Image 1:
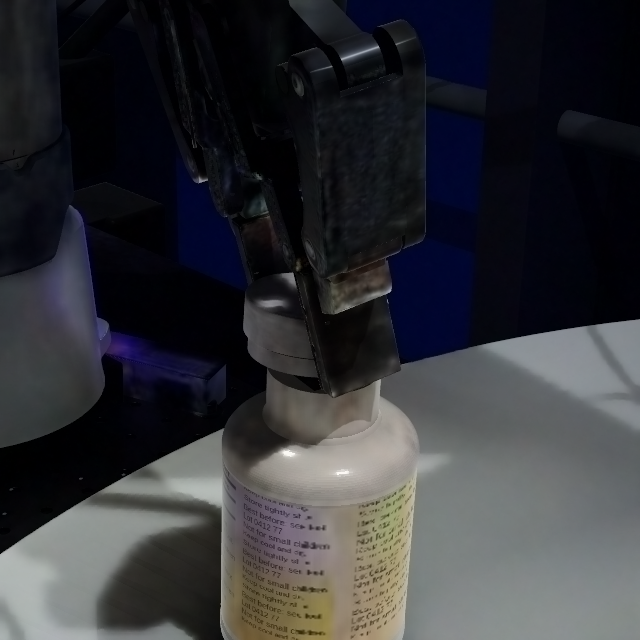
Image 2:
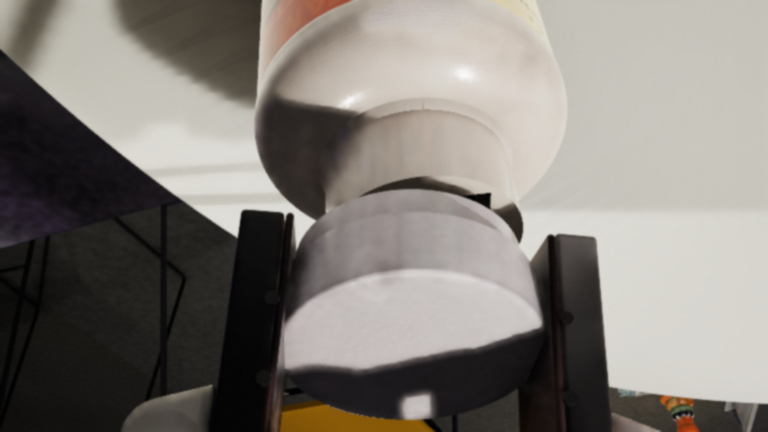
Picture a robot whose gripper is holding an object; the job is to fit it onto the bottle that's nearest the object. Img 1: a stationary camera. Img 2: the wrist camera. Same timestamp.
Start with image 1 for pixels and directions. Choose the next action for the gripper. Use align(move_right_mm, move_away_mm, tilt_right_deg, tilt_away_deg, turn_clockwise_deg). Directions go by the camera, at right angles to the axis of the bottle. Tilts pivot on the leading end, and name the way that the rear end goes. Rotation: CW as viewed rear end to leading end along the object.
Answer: align(3.5, -1.6, -2, -5, 0)
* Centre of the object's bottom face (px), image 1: (312, 350)
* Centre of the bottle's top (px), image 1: (324, 365)
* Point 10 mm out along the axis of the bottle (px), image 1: (325, 333)
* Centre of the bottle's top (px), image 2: (425, 241)
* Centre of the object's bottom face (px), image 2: (407, 268)
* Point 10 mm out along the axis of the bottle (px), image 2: (432, 293)
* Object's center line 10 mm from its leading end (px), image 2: (409, 319)
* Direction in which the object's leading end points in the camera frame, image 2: [-0.01, -0.73, 0.68]
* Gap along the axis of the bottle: 3.7 mm
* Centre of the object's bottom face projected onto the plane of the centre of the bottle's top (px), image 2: (405, 250)
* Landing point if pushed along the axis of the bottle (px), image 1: (312, 362)

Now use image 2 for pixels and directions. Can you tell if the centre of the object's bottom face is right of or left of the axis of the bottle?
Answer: Left

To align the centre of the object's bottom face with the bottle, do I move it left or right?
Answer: Right
